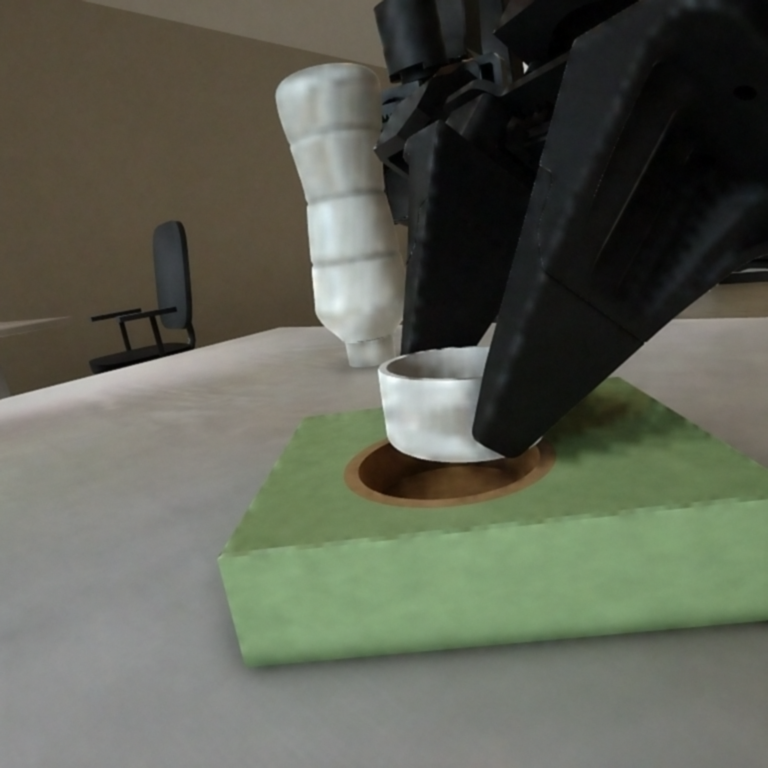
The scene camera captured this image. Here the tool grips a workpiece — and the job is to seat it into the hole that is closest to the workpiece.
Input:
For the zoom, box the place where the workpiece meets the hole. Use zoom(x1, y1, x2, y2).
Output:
zoom(270, 270, 600, 600)
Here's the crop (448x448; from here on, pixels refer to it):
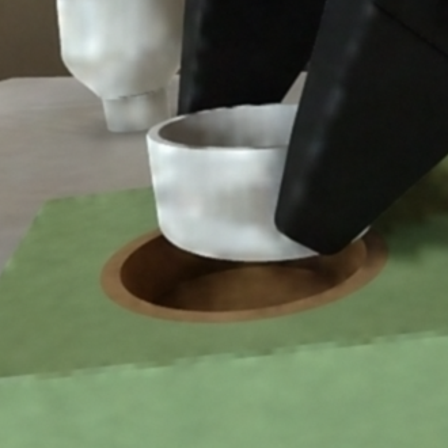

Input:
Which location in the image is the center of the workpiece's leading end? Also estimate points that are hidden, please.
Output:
(264, 226)

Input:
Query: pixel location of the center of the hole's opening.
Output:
(239, 256)

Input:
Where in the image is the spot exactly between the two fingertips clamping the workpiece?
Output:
(231, 199)

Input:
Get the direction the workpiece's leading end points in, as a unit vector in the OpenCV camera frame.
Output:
[0.09, 0.97, 0.24]

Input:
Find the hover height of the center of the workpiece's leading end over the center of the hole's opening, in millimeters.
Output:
1 mm

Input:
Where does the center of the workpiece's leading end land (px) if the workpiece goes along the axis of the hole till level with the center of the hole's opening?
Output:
(265, 232)

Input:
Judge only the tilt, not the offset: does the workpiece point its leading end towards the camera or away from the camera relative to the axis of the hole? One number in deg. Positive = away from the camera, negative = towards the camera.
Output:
-1

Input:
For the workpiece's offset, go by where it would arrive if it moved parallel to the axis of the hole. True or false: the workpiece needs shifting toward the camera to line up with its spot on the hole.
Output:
True

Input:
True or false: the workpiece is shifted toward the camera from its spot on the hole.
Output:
False
